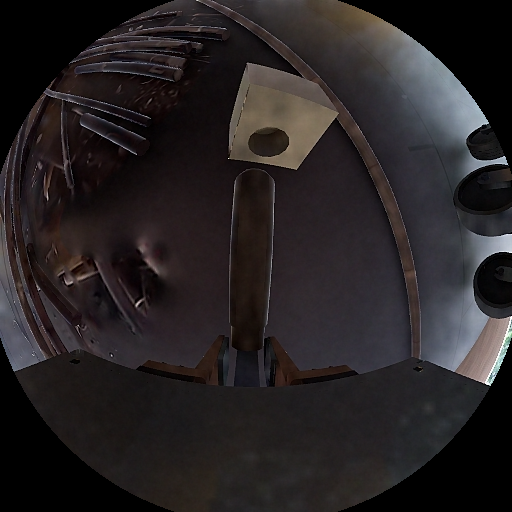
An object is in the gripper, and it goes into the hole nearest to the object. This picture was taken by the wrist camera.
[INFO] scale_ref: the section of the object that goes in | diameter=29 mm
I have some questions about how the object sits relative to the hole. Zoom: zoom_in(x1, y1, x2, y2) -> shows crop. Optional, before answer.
zoom_in(150, 120, 370, 340)
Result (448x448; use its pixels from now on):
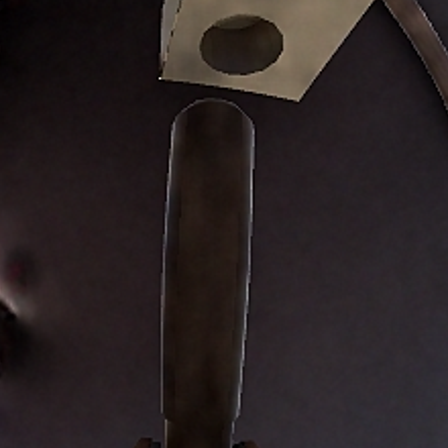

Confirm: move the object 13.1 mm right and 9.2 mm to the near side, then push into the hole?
No. Swing the object's back end 7° right and 7° to the near side, pivoting on its leading end. Then make that move, and guide it straight in.
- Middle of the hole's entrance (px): (242, 47)
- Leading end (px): (214, 113)
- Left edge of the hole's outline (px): (199, 51)
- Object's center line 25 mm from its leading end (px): (210, 175)
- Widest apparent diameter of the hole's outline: 85 px
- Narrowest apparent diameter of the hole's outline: 60 px
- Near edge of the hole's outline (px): (239, 14)
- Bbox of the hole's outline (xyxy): [199, 15, 283, 75]
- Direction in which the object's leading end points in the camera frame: [0.04, -0.99, 0.12]
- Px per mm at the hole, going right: 2.6
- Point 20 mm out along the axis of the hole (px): (247, 82)
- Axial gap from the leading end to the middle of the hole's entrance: 25.1 mm
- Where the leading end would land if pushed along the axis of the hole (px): (210, 66)
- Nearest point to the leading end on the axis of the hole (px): (249, 93)
